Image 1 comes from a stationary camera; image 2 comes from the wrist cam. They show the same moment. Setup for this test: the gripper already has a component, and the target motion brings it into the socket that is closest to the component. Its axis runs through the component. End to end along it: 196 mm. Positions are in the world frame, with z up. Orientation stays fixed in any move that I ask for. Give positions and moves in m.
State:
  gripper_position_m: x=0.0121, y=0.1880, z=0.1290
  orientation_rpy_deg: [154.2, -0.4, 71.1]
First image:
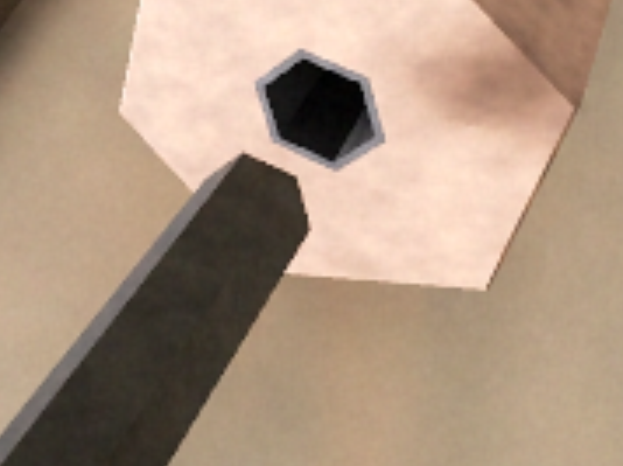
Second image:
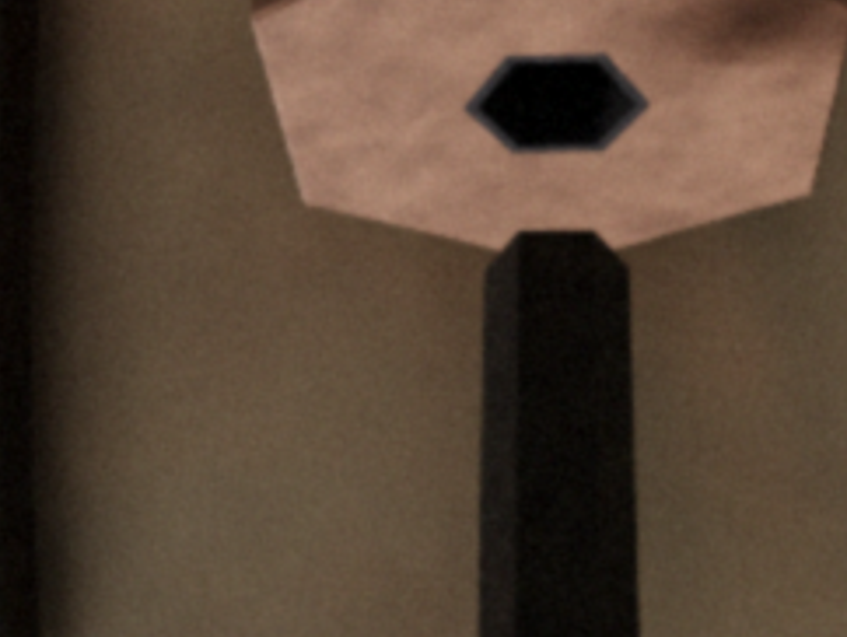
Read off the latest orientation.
[154.2, -0.4, 71.1]
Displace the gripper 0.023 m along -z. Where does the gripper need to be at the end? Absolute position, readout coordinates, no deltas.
x=0.0121, y=0.1880, z=0.1060
